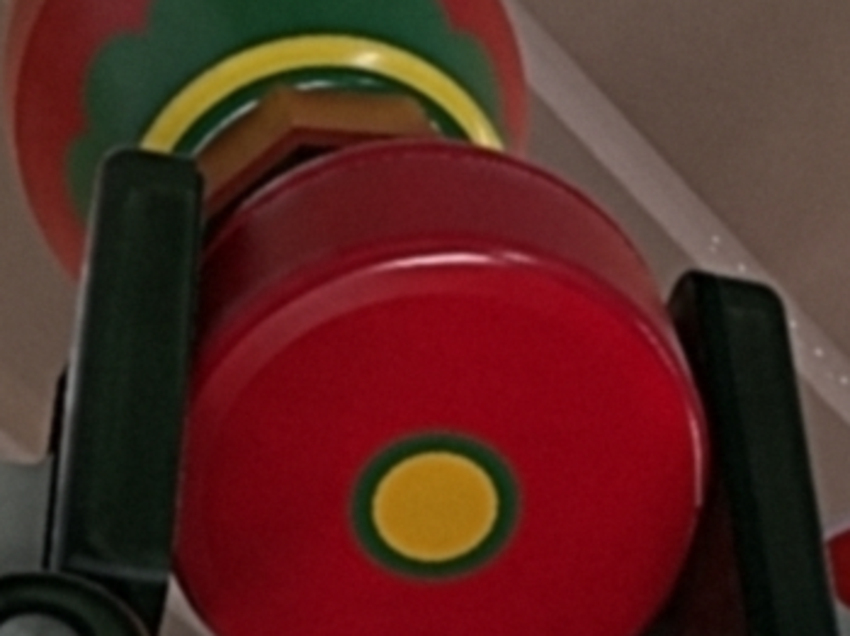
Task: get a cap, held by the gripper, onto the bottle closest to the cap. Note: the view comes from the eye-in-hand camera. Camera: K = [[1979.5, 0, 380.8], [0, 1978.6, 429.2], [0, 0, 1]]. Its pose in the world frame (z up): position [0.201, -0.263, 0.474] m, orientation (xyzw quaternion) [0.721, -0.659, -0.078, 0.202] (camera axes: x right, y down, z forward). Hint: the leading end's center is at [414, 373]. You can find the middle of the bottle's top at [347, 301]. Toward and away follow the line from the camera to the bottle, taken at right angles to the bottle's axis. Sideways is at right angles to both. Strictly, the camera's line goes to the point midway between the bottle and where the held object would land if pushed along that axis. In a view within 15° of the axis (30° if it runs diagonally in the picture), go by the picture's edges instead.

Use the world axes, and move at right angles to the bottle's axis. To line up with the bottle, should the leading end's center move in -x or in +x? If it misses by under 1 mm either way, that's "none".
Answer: -x
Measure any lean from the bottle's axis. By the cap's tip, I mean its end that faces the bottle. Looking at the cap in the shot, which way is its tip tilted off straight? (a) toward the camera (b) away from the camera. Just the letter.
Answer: a
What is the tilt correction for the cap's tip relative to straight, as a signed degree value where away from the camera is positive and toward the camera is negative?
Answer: +1.7°
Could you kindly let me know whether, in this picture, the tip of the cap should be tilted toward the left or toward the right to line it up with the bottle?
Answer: The tip should be tilted toward the left.
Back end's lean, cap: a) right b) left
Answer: b
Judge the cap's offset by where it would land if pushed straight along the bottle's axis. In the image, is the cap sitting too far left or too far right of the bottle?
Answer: Right
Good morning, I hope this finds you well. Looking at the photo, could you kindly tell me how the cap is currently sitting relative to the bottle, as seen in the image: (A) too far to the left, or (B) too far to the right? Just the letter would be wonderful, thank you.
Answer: B
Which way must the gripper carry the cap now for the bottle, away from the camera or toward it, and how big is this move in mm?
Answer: Away from the camera, 1.4 mm.
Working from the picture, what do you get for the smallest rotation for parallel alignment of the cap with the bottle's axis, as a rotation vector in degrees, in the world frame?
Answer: [5, 5, 0]
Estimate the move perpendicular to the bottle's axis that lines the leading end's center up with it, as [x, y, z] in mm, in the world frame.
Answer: [-2.5, 1.5, 0.0]
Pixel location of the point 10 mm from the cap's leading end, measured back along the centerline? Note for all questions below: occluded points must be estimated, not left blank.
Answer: [425, 439]
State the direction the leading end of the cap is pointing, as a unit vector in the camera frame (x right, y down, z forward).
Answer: [-0.05, -0.46, 0.88]
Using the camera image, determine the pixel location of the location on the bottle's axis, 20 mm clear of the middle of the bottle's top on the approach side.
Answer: [386, 394]
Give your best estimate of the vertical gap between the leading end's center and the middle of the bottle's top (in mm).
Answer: 22.0
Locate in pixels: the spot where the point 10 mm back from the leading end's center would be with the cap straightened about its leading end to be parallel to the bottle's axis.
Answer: [440, 429]
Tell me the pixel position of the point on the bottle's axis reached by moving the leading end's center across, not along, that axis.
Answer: [390, 404]
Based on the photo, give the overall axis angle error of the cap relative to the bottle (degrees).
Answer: 7.1
